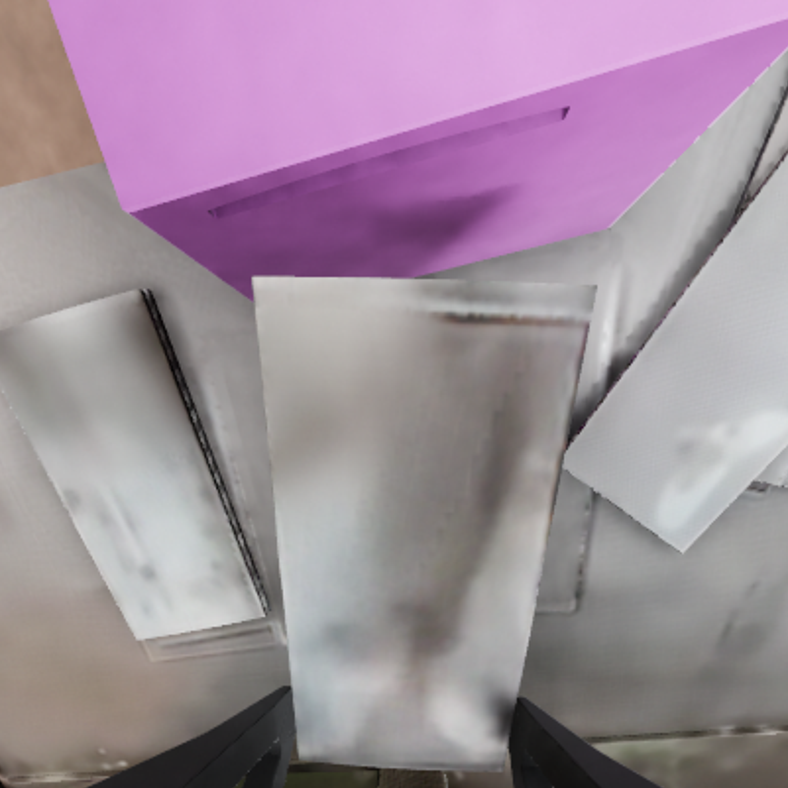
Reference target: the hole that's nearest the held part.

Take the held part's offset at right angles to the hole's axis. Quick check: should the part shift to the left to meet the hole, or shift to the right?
It should shift to the left.

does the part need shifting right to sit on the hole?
no

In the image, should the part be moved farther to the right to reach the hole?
No

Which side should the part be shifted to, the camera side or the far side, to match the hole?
The far side, 3.7 mm.

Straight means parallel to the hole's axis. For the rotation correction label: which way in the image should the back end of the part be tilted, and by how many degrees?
Right, 13°

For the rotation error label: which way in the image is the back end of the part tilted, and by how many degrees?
Left, 13°

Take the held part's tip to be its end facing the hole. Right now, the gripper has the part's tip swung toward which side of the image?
Right
